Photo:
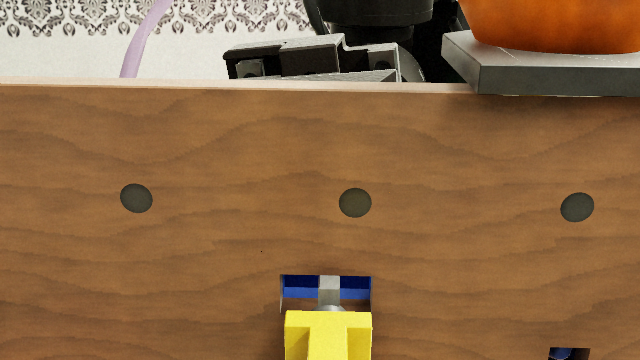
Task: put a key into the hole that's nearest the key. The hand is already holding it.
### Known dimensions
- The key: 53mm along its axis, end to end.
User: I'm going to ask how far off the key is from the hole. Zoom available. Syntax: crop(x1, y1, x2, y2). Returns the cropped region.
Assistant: crop(240, 170, 430, 360)
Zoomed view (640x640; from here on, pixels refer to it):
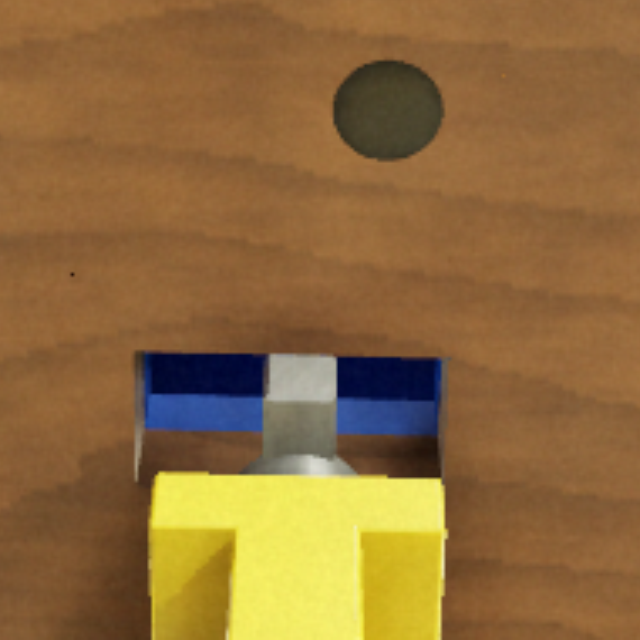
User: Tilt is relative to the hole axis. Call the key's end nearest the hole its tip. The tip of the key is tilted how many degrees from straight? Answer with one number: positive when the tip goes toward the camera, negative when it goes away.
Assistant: +6°
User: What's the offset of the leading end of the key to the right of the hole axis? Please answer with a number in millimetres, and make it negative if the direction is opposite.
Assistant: 0.6
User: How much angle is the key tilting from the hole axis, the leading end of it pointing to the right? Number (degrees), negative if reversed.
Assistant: 0
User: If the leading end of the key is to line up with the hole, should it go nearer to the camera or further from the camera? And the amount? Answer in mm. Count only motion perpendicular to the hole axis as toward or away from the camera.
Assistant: 2.1 mm nearer
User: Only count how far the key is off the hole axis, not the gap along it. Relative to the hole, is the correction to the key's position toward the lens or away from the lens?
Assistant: Toward the lens
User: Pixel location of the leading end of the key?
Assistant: [299, 463]
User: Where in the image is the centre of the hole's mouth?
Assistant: [290, 422]
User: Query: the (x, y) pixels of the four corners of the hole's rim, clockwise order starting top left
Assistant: [134, 353], [448, 360], [441, 490], [136, 483]
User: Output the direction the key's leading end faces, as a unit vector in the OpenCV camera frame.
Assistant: [0.02, -0.48, 0.88]
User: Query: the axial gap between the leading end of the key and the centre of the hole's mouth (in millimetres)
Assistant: 1.0
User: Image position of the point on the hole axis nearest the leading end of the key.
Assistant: [289, 432]
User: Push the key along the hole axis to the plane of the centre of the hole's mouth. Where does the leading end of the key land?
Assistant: [299, 453]
